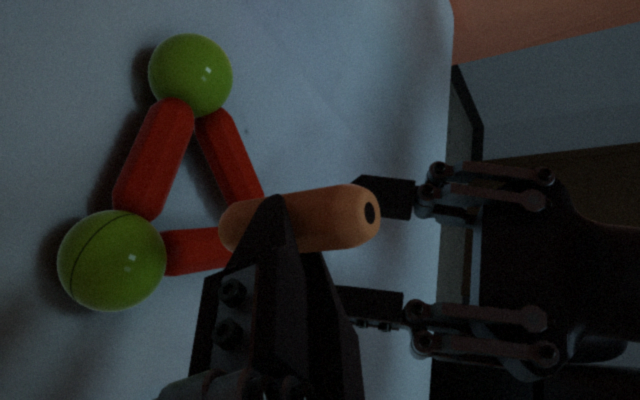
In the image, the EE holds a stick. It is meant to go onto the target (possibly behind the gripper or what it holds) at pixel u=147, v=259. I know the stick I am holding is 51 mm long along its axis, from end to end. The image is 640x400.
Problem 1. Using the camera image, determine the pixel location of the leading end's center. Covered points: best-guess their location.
(231, 230)
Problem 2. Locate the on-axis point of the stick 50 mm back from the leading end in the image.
(368, 213)
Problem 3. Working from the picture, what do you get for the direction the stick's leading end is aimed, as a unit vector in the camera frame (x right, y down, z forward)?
[-0.84, 0.13, 0.54]
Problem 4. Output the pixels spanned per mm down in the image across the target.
3.1
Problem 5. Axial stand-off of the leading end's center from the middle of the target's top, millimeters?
24.2 mm
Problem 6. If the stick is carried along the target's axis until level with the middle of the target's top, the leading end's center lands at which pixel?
(178, 233)
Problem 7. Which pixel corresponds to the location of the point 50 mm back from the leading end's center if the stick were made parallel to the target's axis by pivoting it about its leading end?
(370, 222)
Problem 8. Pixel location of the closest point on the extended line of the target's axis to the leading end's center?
(201, 258)
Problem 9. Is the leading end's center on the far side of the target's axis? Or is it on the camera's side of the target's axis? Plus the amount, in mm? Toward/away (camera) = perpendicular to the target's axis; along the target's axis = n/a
Far side, 13.3 mm
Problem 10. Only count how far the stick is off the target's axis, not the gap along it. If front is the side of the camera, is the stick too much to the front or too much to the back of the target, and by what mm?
Too much to the back, 13.3 mm.
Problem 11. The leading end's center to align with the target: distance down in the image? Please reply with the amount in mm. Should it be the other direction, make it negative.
8.2
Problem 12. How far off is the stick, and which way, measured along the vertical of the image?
8.2 mm toward the top
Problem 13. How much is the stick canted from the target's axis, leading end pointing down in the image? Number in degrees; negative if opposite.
3
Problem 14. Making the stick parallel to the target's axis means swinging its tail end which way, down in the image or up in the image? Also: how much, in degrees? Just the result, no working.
Down, 3 degrees
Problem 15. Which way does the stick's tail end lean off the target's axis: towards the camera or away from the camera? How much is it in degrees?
Towards, 1 degree
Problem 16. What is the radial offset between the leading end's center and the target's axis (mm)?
15.7 mm
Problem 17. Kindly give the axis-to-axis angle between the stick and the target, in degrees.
3 degrees
